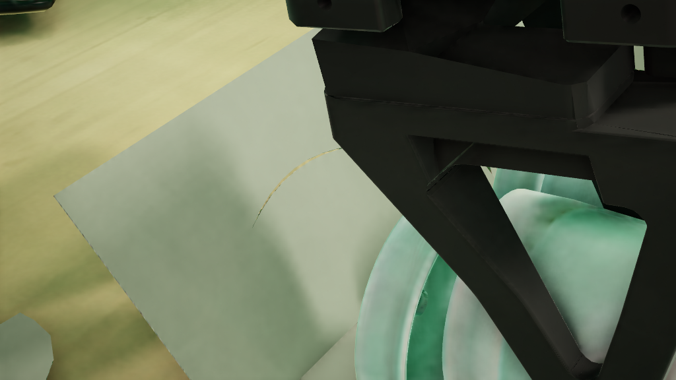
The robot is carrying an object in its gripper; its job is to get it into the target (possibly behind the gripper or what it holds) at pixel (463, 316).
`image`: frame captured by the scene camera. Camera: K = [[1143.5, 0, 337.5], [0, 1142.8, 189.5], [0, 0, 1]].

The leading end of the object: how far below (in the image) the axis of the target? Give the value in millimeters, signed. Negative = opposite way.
-6.1
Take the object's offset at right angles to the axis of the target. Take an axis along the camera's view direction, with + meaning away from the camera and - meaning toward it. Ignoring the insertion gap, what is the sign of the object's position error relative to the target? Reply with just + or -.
-
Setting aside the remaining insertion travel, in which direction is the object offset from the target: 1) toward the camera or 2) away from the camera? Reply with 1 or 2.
1
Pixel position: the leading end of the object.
[496, 297]
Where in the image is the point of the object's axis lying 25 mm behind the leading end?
[610, 332]
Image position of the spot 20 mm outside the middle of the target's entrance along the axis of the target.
[549, 344]
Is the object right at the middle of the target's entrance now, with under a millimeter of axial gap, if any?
no
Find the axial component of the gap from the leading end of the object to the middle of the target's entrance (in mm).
7.0 mm
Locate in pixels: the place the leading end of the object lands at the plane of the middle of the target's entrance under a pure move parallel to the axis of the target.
[466, 287]
